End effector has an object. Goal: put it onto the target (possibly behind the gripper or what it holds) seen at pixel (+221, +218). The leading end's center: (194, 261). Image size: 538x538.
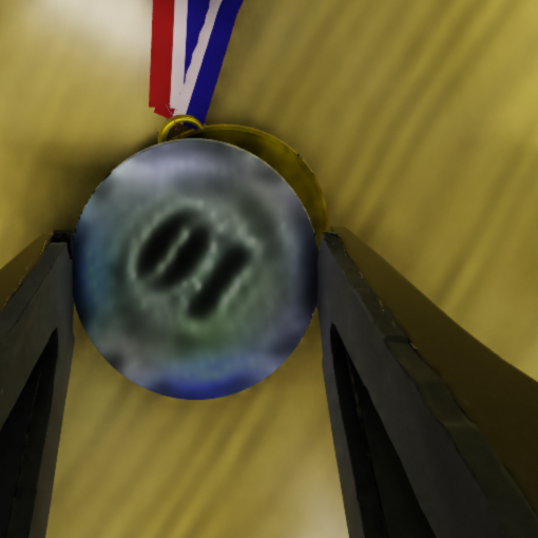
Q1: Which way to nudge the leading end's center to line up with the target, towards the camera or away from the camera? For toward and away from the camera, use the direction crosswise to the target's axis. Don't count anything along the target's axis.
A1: Towards
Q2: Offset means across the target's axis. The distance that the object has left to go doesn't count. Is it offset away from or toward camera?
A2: Away
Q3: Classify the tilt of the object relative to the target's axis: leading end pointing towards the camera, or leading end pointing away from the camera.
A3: Away
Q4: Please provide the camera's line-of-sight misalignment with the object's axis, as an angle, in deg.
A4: 17°
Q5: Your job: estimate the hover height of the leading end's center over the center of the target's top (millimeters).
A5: 8.7 mm
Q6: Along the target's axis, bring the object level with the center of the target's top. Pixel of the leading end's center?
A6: (195, 236)
